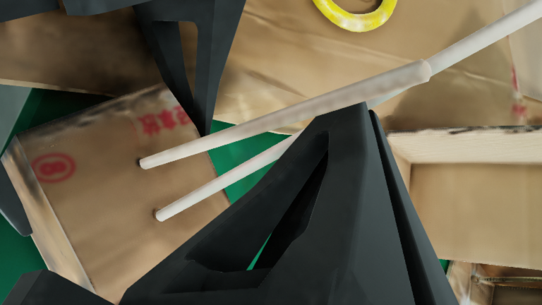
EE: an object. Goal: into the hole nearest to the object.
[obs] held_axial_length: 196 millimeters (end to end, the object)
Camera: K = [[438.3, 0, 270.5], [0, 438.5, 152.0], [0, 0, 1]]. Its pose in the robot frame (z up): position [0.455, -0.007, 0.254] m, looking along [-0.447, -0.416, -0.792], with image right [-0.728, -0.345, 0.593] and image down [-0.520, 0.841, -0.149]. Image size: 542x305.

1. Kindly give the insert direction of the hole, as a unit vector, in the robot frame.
[0.00, 0.00, -1.00]
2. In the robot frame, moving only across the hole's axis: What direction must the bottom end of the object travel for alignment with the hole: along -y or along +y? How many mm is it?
-y, 1.9 mm
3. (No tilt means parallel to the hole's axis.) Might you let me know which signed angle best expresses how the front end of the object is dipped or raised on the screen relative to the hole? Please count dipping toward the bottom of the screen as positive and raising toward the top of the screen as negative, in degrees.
+15°
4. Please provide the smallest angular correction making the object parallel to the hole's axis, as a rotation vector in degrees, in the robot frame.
[-21, 4, 0]
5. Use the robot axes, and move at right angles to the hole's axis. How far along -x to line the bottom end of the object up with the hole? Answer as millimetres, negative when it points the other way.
0.8
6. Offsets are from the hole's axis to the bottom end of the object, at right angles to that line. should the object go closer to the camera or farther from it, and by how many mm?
farther from the camera, 1.6 mm
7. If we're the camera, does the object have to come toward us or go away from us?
away from us
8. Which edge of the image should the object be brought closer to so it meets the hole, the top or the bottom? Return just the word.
top
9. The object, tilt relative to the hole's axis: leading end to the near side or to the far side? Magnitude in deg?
Near side, 15°
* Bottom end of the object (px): (159, 216)
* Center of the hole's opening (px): (159, 213)
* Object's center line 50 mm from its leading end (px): (240, 171)
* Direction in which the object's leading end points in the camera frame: [-0.72, 0.40, 0.56]
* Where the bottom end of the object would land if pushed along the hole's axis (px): (155, 216)
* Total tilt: 21°
